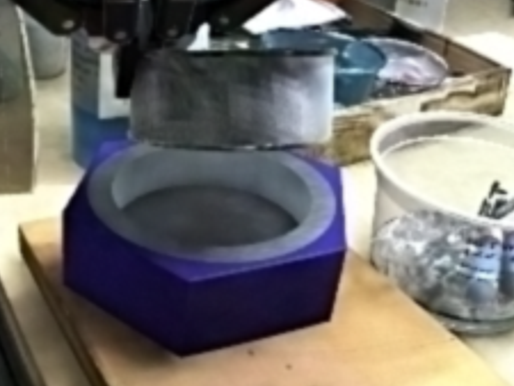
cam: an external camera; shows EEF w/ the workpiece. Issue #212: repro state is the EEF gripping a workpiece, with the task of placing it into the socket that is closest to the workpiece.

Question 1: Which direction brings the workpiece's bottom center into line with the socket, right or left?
Left

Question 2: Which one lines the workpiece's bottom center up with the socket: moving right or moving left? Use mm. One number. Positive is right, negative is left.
-5.3

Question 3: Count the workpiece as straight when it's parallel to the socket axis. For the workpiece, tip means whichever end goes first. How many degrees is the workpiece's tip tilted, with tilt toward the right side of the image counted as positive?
3.8°

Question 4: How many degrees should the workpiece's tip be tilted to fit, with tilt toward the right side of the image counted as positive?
-3.8°

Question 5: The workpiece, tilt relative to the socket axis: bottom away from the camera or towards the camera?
Towards

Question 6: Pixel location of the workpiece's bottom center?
[230, 136]

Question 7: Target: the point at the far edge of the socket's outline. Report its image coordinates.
[217, 145]

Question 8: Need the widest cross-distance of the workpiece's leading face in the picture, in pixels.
205 px

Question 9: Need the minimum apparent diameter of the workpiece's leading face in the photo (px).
28 px

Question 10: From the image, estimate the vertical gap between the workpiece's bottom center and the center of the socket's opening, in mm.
27.1 mm

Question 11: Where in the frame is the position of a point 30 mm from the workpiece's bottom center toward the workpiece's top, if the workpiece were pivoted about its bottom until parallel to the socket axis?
[236, 67]

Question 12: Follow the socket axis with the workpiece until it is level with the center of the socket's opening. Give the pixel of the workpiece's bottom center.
[224, 194]

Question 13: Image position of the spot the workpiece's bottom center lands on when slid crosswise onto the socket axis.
[217, 132]
